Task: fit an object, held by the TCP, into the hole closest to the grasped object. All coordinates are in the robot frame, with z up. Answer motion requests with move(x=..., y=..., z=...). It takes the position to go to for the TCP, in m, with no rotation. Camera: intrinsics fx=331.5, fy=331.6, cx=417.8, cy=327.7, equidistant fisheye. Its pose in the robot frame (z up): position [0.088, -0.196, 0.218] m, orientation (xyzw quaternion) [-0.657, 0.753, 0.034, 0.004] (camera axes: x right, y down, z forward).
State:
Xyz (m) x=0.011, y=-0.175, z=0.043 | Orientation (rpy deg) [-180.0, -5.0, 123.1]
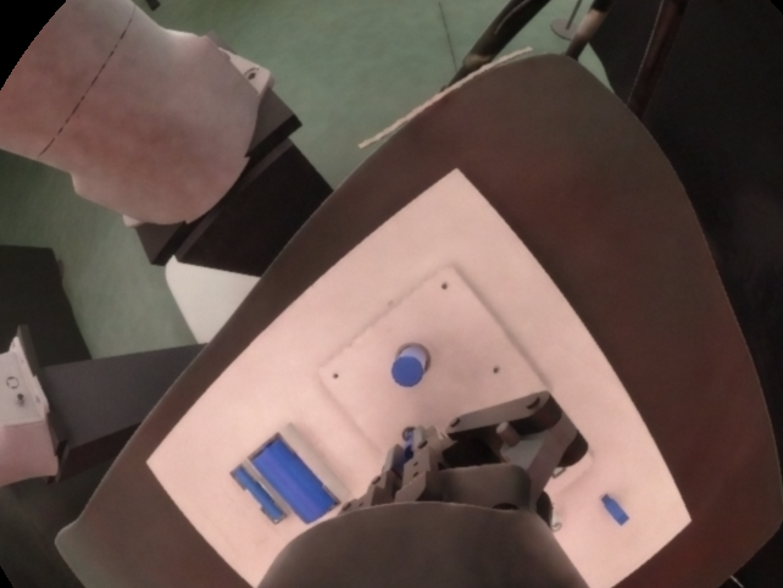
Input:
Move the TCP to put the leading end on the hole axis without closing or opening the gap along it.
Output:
move(x=0.011, y=-0.174, z=0.043)
